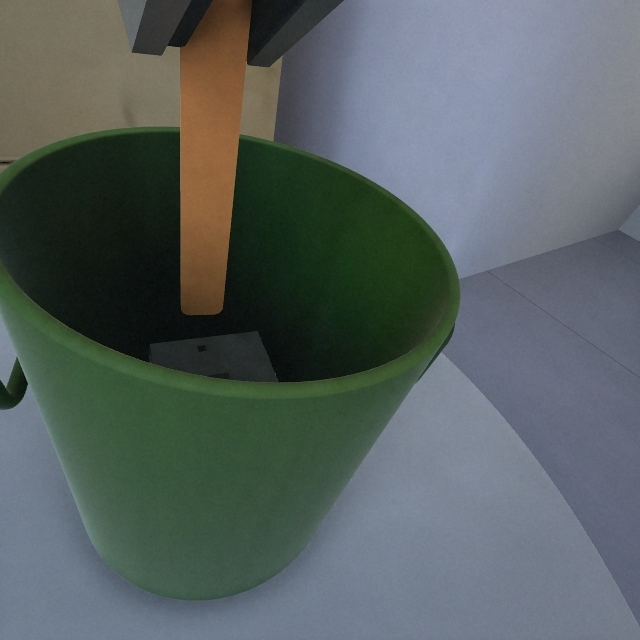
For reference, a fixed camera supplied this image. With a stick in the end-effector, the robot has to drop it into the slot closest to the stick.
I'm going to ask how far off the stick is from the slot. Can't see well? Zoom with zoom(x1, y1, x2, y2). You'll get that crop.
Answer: zoom(60, 150, 360, 450)
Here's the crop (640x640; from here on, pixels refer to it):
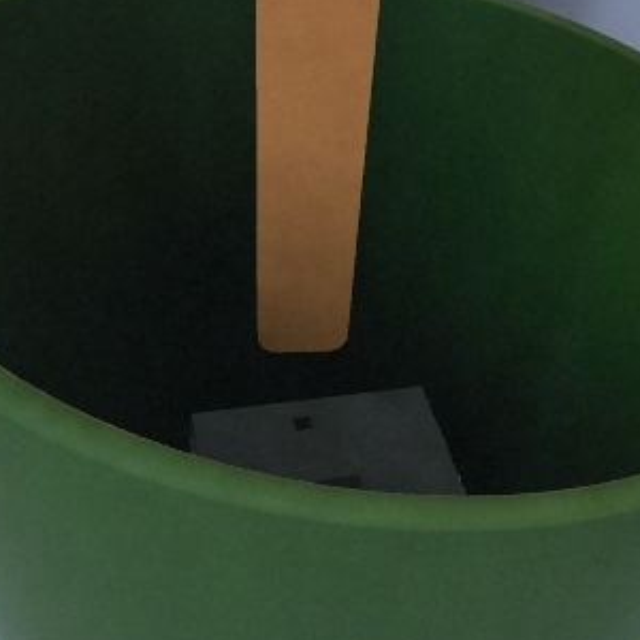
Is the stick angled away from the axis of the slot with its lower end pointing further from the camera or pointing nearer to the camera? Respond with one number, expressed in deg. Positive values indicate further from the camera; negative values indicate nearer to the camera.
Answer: +1
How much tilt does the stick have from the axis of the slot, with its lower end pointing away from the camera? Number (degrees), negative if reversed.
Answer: +1
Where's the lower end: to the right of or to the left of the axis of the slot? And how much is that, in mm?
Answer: Left, 3.7 mm
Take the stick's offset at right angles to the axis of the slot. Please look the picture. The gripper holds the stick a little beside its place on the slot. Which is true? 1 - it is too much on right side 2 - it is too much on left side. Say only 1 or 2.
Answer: 2
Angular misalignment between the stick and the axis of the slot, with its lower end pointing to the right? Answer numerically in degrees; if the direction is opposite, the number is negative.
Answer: +1
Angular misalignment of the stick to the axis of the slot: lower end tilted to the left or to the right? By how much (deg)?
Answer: Right, 1 degree
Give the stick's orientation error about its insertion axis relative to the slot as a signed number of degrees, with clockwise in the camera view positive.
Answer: 7°
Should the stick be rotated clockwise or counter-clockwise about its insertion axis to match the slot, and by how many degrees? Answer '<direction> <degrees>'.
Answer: counter-clockwise 7
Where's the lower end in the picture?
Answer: [302, 345]
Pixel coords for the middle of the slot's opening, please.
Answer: [322, 490]
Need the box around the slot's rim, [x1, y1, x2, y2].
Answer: [277, 474, 365, 508]
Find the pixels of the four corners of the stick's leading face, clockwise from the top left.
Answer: [258, 340], [343, 338], [345, 350], [259, 353]
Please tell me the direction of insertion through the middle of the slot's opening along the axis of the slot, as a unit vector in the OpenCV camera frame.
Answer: [-0.25, 0.72, 0.65]
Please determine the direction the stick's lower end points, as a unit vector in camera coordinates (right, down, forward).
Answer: [-0.23, 0.71, 0.66]
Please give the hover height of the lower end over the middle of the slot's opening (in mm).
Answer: 25.1 mm
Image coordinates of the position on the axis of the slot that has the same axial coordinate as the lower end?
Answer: [337, 350]
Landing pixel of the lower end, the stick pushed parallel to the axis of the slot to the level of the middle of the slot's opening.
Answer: [292, 487]
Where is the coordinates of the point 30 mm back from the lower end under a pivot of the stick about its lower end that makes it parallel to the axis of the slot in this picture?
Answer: [319, 91]
